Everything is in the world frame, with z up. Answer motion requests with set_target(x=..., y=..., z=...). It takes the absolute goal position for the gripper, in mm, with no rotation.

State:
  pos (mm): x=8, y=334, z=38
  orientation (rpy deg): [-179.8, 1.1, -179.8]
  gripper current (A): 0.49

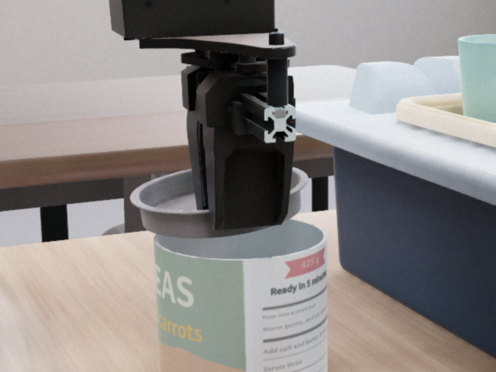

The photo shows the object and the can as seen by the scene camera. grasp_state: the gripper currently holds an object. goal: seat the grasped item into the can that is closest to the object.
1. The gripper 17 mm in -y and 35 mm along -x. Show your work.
Now at x=8, y=334, z=38
Move by x=-35, y=-17, z=0
x: 8 - 35 = -27
y: 334 - 17 = 317
z: 38 + 0 = 38
Answer: set_target(x=-27, y=317, z=38)

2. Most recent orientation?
[-179.8, 1.1, -179.8]
